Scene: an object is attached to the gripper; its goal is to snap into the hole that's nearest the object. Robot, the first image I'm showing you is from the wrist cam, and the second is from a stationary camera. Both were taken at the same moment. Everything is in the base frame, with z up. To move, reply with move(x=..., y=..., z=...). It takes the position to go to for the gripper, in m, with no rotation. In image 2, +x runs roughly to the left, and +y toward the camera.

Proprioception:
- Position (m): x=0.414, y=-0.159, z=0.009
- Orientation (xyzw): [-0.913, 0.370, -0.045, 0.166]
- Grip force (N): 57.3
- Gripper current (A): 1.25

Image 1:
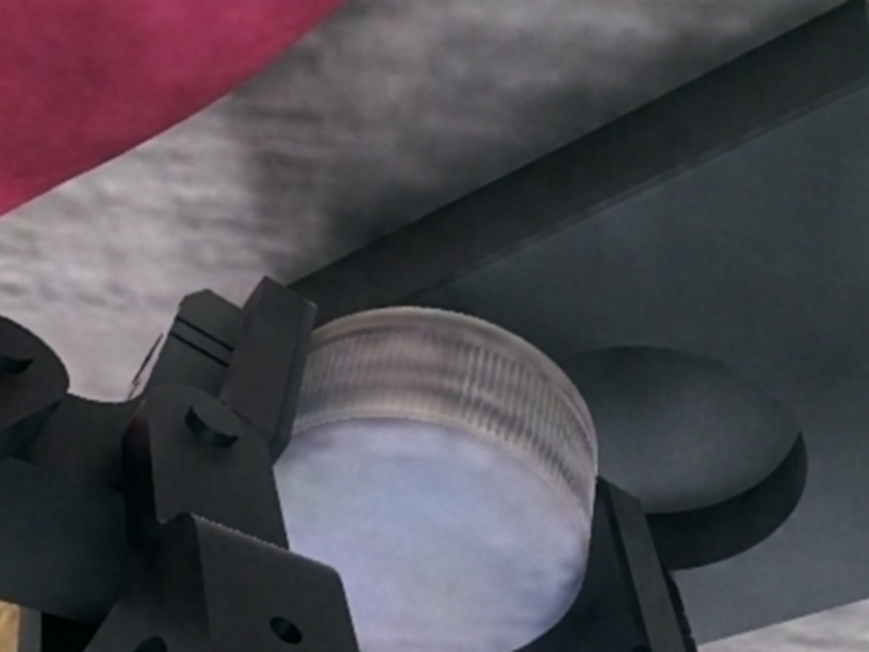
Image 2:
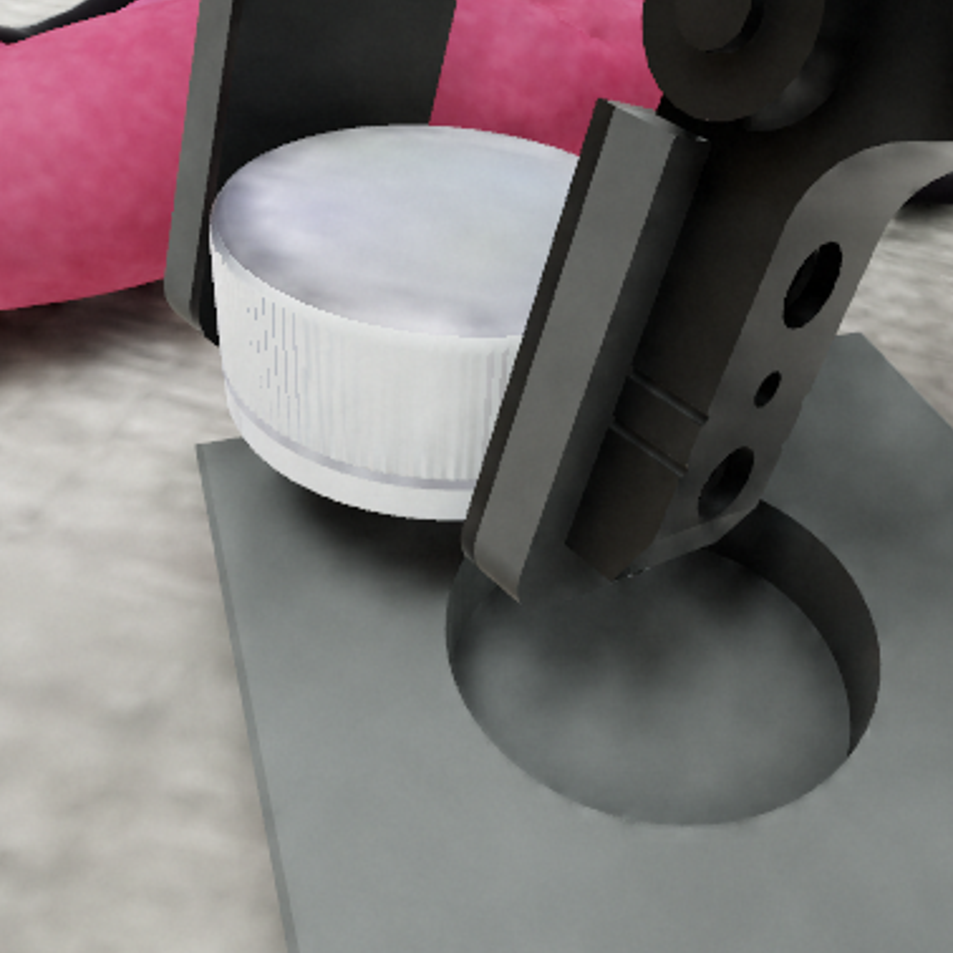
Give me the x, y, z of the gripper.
x=0.414, y=-0.159, z=0.009

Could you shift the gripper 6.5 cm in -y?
move(x=0.414, y=-0.224, z=0.009)

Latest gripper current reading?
1.25 A
